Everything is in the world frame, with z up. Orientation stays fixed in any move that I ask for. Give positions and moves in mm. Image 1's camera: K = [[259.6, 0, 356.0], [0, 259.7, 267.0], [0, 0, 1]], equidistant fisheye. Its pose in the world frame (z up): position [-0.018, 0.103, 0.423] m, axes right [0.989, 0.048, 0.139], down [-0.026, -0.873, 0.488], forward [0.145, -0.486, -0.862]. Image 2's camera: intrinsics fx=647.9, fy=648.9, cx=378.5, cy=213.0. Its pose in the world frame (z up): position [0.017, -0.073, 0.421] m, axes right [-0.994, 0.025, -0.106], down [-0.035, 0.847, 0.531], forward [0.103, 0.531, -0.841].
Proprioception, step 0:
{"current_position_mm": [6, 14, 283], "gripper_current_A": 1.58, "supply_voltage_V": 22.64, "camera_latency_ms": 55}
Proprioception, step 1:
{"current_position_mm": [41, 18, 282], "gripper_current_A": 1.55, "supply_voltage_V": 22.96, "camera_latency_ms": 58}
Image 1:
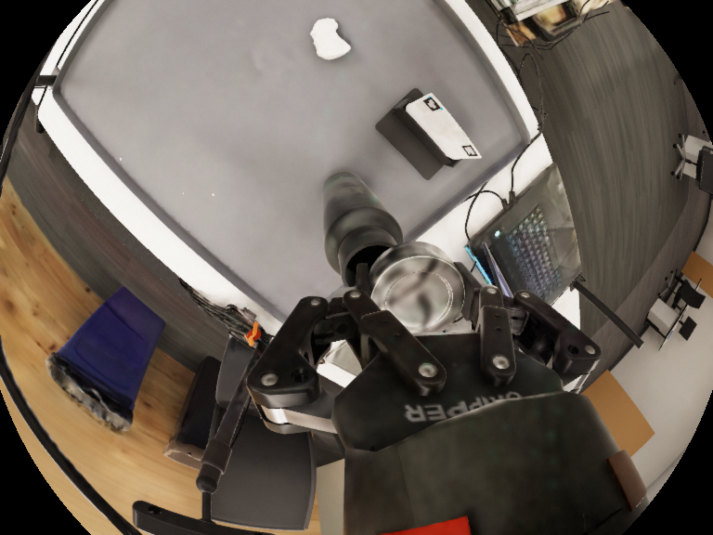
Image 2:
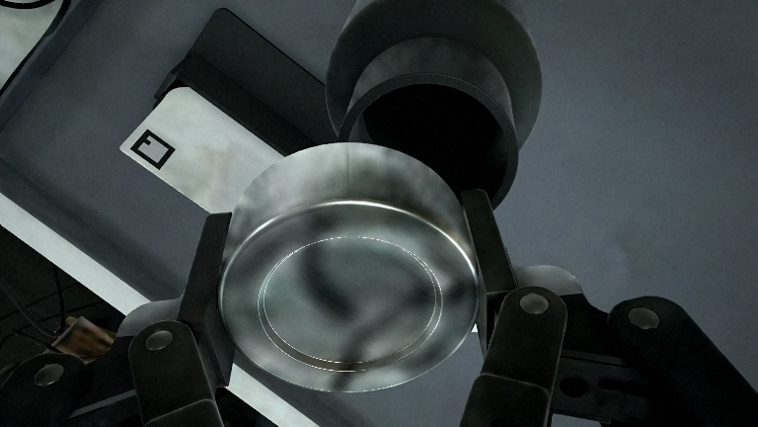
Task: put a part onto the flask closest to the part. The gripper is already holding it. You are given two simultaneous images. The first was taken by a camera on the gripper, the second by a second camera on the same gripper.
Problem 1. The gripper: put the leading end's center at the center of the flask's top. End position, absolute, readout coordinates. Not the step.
[24, 10, 253]
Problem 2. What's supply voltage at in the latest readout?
22.96 V
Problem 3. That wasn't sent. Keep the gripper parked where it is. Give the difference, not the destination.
[0, 0, 0]
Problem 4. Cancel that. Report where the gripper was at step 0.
[6, 14, 283]
